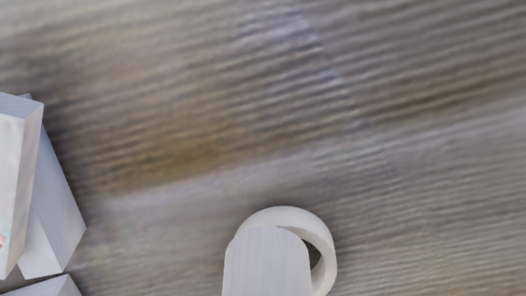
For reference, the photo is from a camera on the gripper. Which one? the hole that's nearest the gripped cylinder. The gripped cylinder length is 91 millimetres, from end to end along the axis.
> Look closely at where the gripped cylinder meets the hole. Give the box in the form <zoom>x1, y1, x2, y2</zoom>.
<zoom>170, 66, 400, 296</zoom>
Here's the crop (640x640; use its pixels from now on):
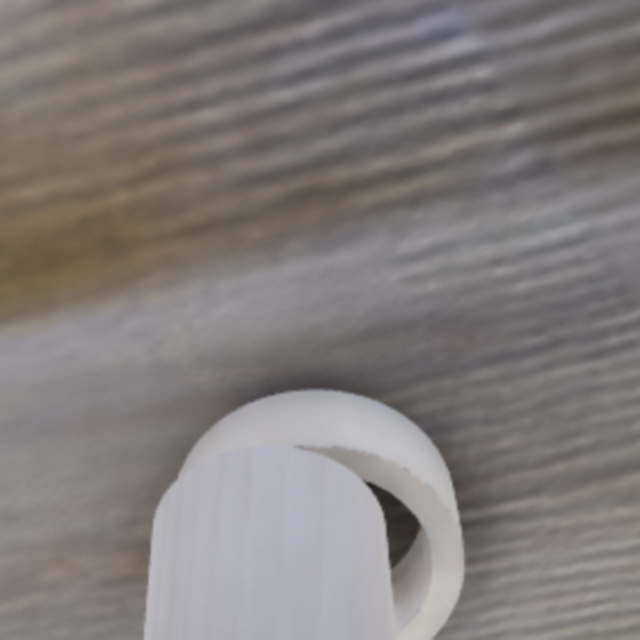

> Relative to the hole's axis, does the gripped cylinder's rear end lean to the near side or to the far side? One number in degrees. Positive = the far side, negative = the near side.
7

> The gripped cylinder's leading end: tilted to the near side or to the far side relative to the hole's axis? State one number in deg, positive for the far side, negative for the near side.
-7

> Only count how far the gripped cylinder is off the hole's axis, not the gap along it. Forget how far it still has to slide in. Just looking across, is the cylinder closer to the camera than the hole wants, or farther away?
closer

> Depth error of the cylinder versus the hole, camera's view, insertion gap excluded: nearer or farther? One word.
nearer
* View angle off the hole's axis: 37 degrees
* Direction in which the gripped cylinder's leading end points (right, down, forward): [0.00, -0.54, 0.84]
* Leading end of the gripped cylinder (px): (269, 535)
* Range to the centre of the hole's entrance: 22.7 cm
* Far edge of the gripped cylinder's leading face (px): (271, 617)
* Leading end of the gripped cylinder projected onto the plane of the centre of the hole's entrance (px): (269, 486)

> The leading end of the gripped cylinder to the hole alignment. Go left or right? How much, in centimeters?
0.62 cm right

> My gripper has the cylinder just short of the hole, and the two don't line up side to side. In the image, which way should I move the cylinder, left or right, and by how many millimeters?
Right, 6.2 mm
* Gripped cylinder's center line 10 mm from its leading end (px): (269, 591)
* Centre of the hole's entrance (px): (315, 570)
